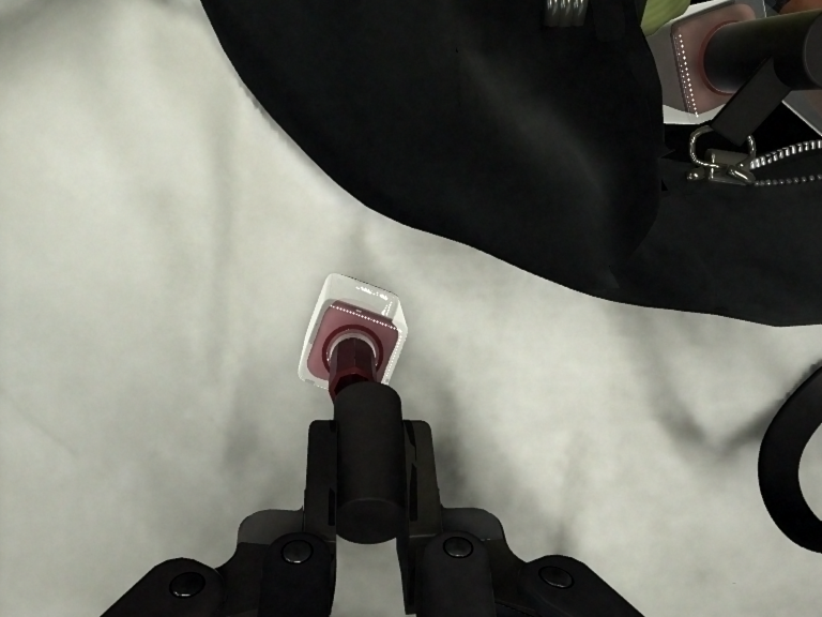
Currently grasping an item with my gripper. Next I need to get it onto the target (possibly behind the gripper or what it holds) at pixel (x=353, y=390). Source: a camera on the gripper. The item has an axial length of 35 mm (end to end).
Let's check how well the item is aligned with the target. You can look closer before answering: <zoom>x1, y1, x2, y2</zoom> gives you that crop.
<zoom>180, 280, 440, 540</zoom>
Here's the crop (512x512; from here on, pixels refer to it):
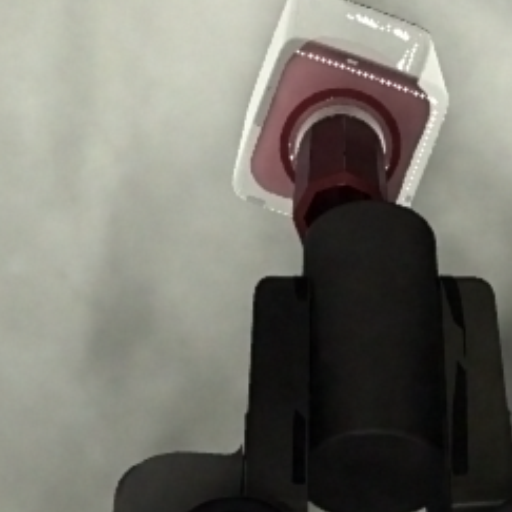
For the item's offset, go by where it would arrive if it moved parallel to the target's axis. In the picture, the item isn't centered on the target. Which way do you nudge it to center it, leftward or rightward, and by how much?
Leftward, 3.5 mm
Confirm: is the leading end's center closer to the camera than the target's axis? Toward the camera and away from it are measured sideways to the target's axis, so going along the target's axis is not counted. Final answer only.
No
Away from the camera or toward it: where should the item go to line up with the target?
Toward it
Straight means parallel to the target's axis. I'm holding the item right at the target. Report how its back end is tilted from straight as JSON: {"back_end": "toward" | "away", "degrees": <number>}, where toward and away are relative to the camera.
{"back_end": "away", "degrees": 26.0}
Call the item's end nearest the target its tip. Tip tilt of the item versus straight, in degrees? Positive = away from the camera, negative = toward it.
-26.0°
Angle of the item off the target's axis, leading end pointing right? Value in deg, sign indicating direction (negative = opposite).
1.3
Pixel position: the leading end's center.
(369, 245)
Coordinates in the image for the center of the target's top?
(341, 219)
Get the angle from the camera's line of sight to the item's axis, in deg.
46.9°
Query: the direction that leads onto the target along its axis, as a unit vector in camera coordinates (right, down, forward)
[-0.08, -0.23, 0.97]
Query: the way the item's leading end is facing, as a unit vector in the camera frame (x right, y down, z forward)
[-0.06, -0.64, 0.77]
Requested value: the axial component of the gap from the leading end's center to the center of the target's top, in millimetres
4.4 mm
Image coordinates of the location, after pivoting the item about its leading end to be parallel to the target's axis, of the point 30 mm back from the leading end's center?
(376, 345)
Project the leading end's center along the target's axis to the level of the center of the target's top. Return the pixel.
(369, 232)
